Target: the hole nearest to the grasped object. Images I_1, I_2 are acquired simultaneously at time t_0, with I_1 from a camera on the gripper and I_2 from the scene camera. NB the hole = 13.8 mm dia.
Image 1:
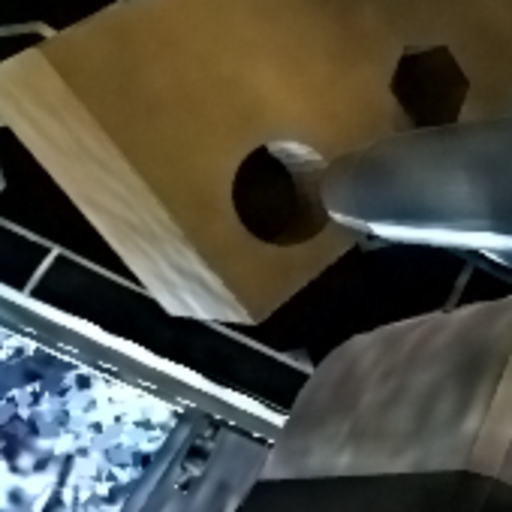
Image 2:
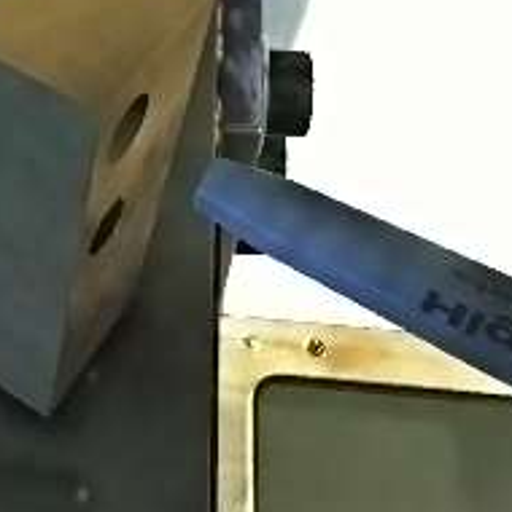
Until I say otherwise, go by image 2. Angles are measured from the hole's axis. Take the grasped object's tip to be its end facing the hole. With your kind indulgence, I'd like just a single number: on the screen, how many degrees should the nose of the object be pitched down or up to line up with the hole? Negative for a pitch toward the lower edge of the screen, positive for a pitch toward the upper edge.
+2°
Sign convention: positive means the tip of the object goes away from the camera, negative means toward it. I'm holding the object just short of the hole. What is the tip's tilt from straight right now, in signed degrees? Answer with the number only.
2
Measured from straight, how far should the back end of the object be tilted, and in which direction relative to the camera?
2°, away from the camera
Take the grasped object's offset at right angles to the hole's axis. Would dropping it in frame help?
No
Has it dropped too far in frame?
Yes
